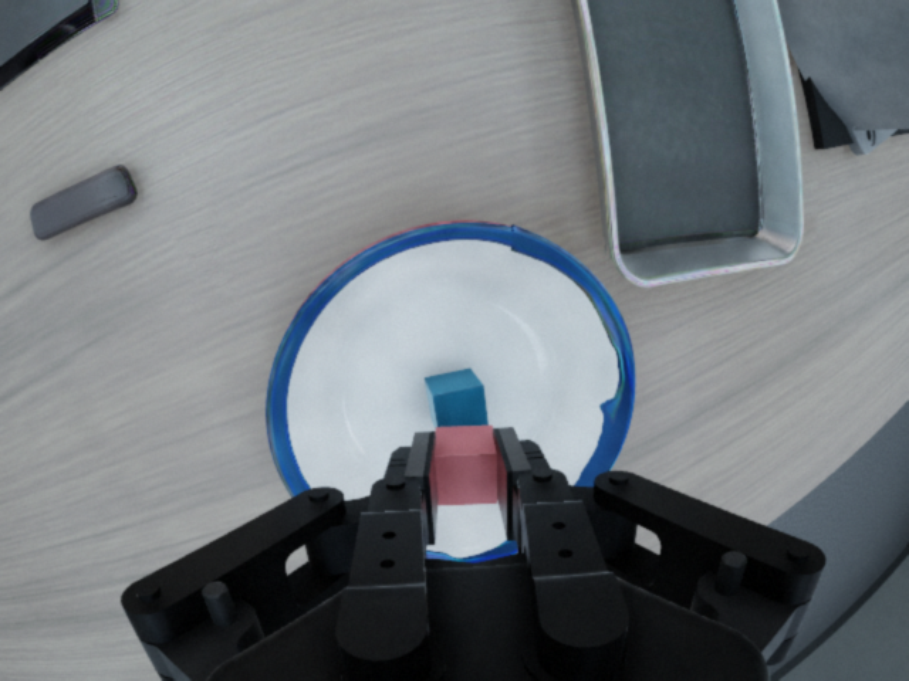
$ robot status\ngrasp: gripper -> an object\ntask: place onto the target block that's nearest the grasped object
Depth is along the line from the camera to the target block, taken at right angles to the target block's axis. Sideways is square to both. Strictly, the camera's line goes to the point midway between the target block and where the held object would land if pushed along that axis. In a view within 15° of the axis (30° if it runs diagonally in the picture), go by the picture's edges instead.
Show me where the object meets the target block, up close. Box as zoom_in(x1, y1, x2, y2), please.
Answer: zoom_in(360, 330, 520, 490)
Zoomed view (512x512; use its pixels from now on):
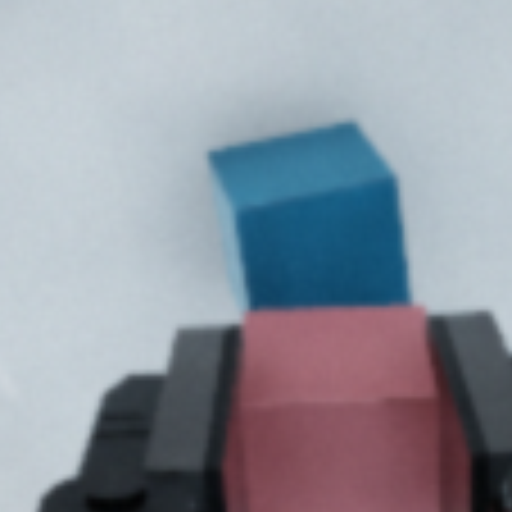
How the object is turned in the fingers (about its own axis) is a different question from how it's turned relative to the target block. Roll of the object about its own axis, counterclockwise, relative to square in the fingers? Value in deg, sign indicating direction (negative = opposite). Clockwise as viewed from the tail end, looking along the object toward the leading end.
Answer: -1
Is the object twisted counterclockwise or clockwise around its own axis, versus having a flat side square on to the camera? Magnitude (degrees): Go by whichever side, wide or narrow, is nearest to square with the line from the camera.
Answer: Clockwise, 1 deg
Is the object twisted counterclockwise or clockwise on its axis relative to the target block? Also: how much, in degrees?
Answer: Clockwise, 6 deg
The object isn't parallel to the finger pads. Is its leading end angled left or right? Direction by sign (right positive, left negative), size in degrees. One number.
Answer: 1
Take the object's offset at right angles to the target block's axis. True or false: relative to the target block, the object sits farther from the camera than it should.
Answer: True
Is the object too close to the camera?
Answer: No.
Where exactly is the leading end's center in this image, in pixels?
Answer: (336,384)
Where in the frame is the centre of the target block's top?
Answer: (326,268)
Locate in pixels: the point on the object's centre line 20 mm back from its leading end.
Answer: (341,483)
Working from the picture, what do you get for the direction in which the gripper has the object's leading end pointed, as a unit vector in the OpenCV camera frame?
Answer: [-0.01, -0.29, 0.96]
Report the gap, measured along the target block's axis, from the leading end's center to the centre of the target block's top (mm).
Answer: 15.2 mm
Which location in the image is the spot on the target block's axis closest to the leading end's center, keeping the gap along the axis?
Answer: (358,326)
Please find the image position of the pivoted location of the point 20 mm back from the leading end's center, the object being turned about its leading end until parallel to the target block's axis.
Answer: (383,479)
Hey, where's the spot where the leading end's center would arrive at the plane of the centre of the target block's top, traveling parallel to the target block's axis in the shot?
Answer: (307,323)
